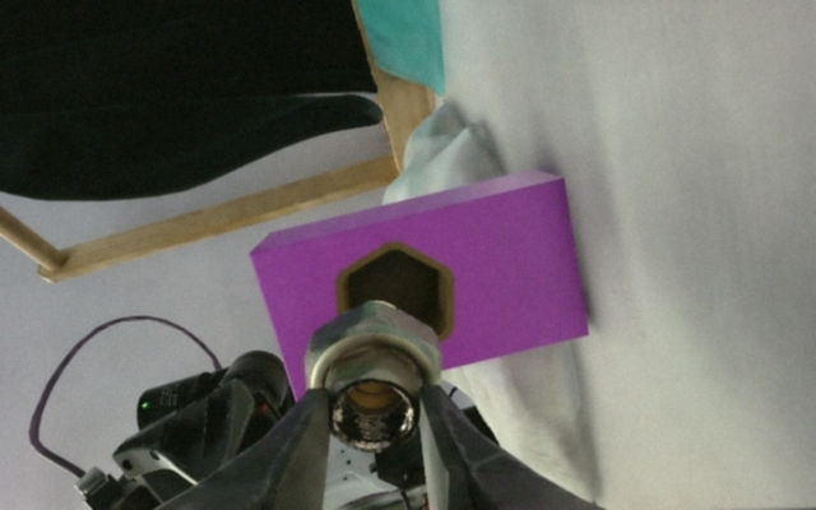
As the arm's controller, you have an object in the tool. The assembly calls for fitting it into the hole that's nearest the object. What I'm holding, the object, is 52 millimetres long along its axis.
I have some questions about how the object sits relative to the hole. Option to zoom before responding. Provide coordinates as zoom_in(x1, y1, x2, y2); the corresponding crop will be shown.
zoom_in(240, 190, 530, 480)
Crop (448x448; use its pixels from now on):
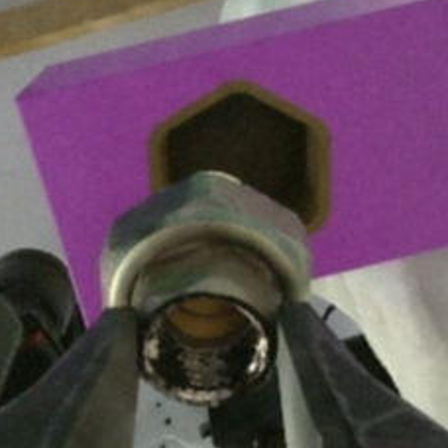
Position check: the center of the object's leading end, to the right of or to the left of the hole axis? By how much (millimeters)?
Left, 7.9 mm
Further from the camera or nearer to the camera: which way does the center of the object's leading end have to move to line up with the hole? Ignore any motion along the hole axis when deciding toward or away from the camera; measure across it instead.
Further
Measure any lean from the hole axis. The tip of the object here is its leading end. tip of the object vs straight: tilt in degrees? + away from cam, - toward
-7°
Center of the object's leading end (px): (210, 207)
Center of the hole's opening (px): (240, 178)
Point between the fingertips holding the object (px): (206, 293)
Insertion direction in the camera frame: [-0.06, -0.24, 0.97]
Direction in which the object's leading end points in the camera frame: [-0.04, -0.36, 0.93]
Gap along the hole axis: 27.2 mm
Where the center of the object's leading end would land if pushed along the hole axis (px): (210, 169)
